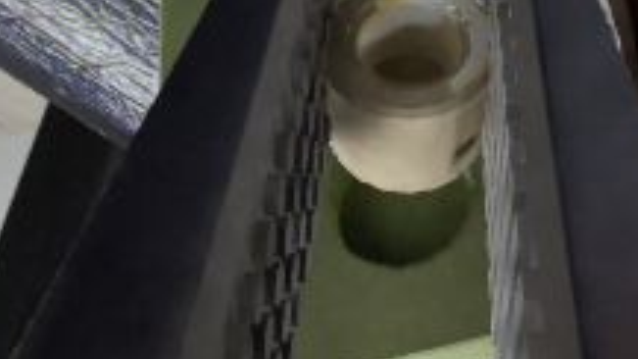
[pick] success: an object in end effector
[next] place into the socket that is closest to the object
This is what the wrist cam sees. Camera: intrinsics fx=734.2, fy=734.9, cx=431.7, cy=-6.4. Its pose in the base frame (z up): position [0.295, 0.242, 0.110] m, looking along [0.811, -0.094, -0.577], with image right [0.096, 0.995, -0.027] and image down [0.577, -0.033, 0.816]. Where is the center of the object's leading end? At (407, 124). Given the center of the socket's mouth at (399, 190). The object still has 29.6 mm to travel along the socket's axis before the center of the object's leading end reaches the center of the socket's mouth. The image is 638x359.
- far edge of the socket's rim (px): (378, 127)
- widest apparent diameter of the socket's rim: 150 px
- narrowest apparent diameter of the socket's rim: 140 px
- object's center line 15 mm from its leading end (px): (408, 46)
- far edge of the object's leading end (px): (385, 63)
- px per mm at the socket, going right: 6.4
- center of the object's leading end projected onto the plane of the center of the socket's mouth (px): (431, 207)
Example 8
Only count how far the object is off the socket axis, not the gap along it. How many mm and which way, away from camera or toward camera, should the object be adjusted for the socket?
4.2 mm away from the camera.
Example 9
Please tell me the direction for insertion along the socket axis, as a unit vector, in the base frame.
[1.00, 0.00, 0.00]
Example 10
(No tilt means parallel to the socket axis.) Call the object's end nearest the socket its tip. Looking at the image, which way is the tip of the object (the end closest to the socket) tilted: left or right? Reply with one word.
left
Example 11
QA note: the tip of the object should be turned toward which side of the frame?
Right
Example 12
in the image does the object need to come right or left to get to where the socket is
left
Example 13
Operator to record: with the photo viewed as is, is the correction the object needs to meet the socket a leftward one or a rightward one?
Leftward
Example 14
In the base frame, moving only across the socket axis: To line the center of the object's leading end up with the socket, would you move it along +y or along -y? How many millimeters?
-y, 5.1 mm
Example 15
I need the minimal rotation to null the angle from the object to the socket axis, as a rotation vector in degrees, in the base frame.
[0, 7, 7]
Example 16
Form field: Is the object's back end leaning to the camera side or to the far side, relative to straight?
The back end leans 4° to the far side.
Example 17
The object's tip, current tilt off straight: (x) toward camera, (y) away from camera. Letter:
x
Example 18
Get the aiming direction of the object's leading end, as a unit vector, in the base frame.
[0.98, -0.13, 0.13]
